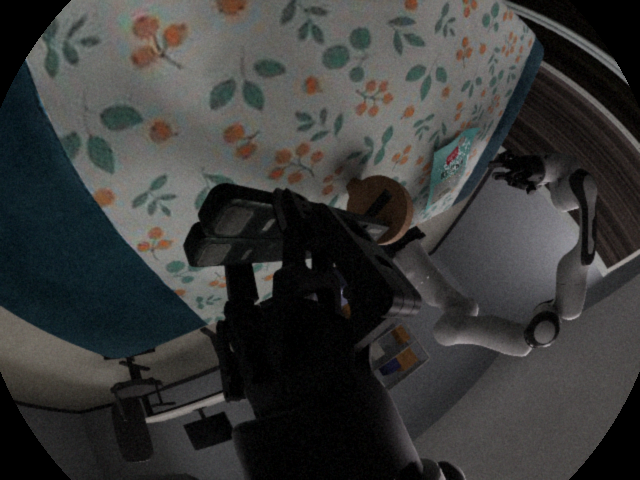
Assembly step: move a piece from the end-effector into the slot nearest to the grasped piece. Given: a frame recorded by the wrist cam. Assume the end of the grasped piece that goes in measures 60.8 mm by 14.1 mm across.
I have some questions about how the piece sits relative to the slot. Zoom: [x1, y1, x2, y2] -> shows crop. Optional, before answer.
[340, 180, 480, 320]
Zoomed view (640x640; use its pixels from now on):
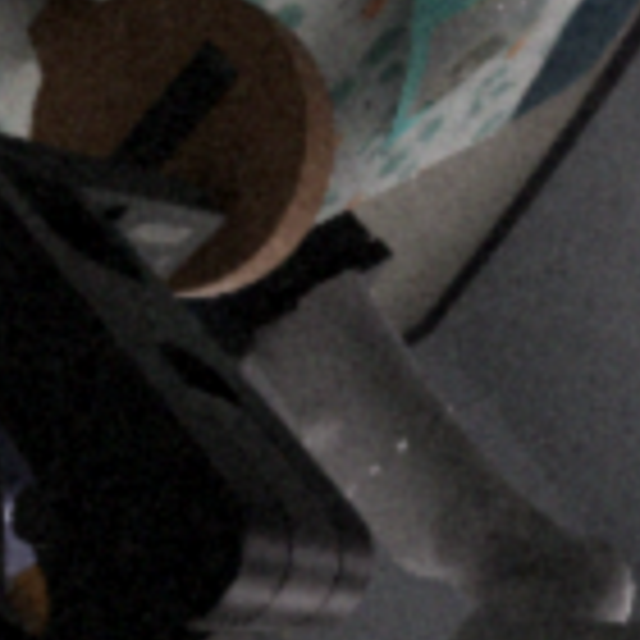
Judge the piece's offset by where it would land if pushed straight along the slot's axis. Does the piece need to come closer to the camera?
No.
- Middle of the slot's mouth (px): [157, 134]
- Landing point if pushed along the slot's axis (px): [158, 263]
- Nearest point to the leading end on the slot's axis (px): [150, 133]
